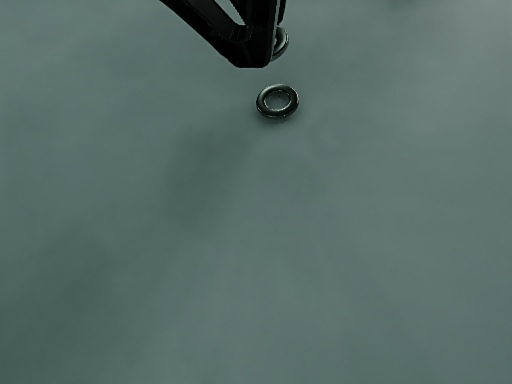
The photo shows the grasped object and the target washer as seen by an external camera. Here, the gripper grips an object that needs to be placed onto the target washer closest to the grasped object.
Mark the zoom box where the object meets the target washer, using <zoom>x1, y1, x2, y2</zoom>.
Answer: <zoom>200, 10, 330, 140</zoom>
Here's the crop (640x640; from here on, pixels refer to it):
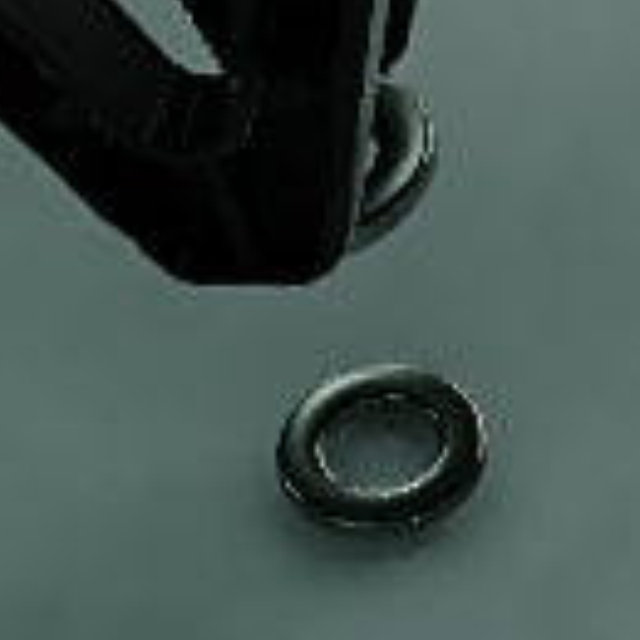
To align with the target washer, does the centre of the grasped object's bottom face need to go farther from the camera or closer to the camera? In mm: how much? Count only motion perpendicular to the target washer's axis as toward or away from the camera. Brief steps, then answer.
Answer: Bottom at (312,179), target washer at (380,441)
Gap along the axis ≈ 28.8 mm
Pushed straight on, it lands at (351,440)
Its miss has a component of 5.6 px farther from the camera
Scale that way ≈ 8.25 px/mm
Offset = 5.6 / 8.25 = 0.7 mm
Answer: closer, 0.7 mm
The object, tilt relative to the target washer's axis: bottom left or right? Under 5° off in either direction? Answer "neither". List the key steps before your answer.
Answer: Bottom at (312,179)
10 mm back along its center line: (277,63)
If it were straight, that would be at (295,61)
The difference has a component of 18.1 px left
At about 14.11 px/mm, that's 18.1 / 14.11 = 1.3 mm
Its back end leans asin(1.3 / 10) = 7° that way, so its bottom points right
Answer: right
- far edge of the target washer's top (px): (368,363)
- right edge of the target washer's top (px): (486,424)
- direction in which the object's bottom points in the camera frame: [0.27, 0.44, 0.86]
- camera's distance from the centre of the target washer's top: 15.2 cm
